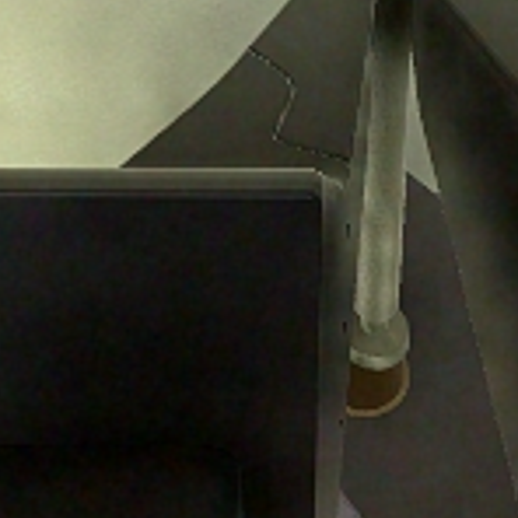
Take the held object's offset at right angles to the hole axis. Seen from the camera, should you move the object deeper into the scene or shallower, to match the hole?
Shallower
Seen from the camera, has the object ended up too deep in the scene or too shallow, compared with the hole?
Too deep
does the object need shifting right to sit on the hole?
no
